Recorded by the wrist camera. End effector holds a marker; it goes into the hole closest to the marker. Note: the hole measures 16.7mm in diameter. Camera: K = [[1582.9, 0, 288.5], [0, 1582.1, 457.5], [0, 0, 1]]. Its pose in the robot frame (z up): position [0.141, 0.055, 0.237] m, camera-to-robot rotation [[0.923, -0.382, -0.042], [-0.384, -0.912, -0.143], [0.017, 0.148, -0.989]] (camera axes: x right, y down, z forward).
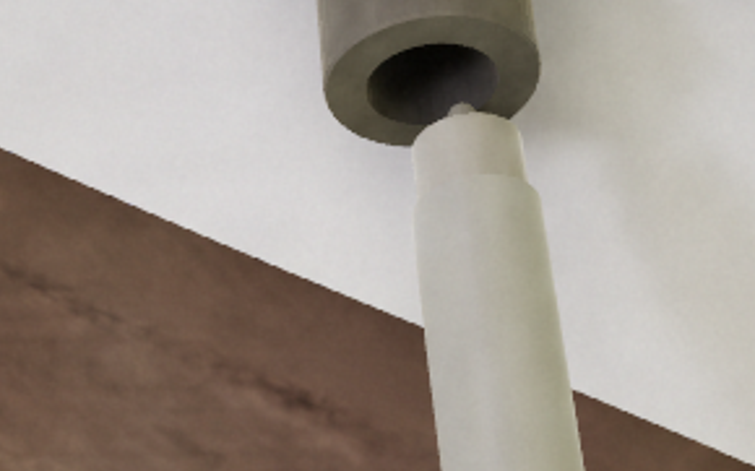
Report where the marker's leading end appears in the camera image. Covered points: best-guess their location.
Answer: (460, 106)
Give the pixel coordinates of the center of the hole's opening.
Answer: (432, 85)
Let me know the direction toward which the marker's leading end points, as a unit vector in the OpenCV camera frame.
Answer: [-0.06, -0.90, 0.43]
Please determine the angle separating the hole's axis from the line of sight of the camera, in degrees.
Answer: 54 degrees
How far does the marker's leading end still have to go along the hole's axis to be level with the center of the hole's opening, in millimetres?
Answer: 1.5 mm
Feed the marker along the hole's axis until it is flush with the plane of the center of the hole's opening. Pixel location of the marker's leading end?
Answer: (459, 96)
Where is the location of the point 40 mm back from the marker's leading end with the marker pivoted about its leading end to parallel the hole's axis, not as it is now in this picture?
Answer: (495, 391)
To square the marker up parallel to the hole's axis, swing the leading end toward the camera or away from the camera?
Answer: Toward
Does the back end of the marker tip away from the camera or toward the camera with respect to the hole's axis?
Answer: Toward
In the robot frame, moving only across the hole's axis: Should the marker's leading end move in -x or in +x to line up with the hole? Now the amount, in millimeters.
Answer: -x, 3.0 mm
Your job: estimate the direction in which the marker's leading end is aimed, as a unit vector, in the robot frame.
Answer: [0.27, 0.78, -0.56]
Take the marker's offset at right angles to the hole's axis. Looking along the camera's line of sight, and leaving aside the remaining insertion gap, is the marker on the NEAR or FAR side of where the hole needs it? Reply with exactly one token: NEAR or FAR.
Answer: FAR
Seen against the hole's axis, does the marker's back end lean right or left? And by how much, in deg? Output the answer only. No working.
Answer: Right, 1 degree
